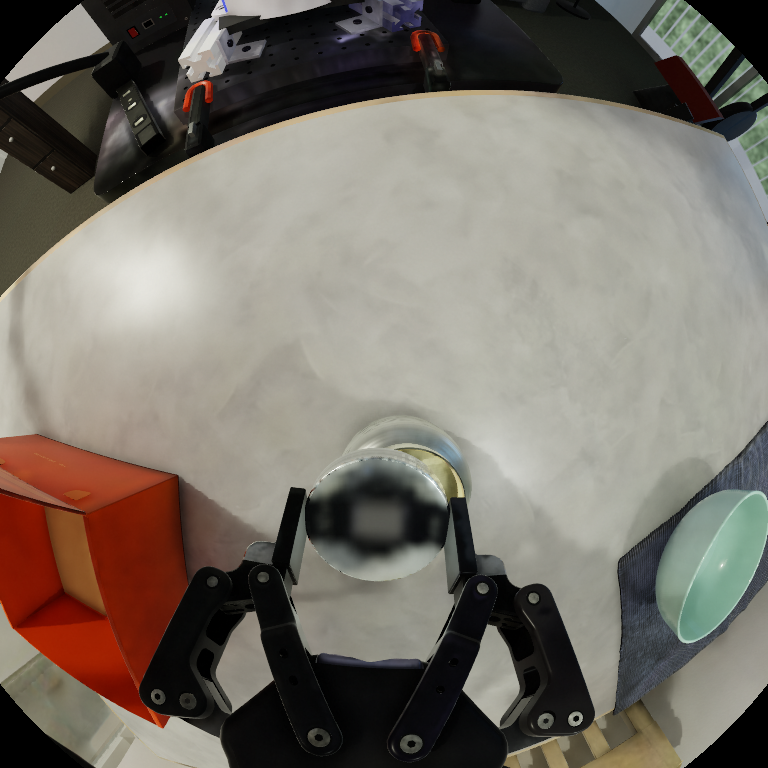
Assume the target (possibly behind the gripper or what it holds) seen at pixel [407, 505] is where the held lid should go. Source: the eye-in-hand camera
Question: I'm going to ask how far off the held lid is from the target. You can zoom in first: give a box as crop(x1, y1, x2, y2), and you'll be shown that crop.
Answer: crop(220, 280, 550, 610)
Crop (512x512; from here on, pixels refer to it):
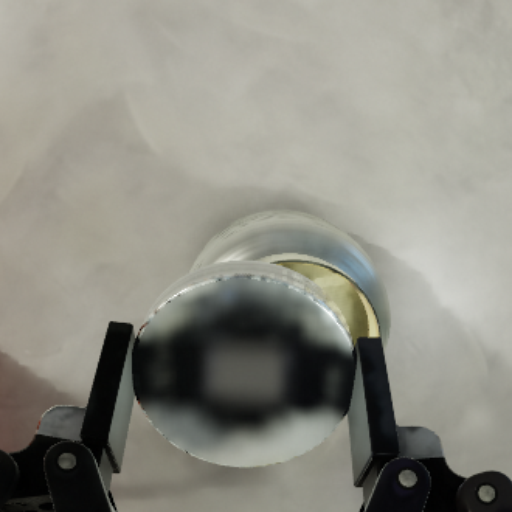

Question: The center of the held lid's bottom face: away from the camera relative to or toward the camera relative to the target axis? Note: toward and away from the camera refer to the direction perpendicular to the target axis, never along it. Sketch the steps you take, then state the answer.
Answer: Leading end at (245, 360), target at (291, 349)
Gap along the axis ≈ 11.2 mm
Pushed straight on, it lands at (245, 348)
Its miss has a component of 6.4 px toward the camera
Scale that way ≈ 2.91 px/mm
Offset = 6.4 / 2.91 = 2.2 mm
Answer: toward

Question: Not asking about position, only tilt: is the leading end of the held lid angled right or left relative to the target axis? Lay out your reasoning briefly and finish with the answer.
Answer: Leading end at (245, 360)
10 mm back along its center line: (244, 377)
If it were straight, that would be at (244, 373)
The difference has a component of 1.2 px left
At about 3.6 px/mm, that's 1.2 / 3.6 = 0.3 mm
Its rear end leans asin(0.3 / 10) = 2° that way, so its leading end points right
Answer: right

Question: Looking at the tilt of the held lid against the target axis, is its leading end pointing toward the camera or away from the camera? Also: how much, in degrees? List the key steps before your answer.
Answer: Leading end at (245, 360)
10 mm back along its center line: (244, 377)
If it were straight, that would be at (244, 373)
The difference has a component of 3.7 px away from the camera
At about 3.24 px/mm, that's 3.7 / 3.24 = 1.1 mm
Its rear end leans asin(1.1 / 10) = 6° that way, so its leading end points toward the camera
Answer: toward, 6°
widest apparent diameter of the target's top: 184 px
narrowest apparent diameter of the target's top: 168 px
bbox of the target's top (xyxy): [198, 259, 380, 429]
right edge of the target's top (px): (382, 336)
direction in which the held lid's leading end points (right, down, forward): [0.01, -0.11, 0.99]
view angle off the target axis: 21°
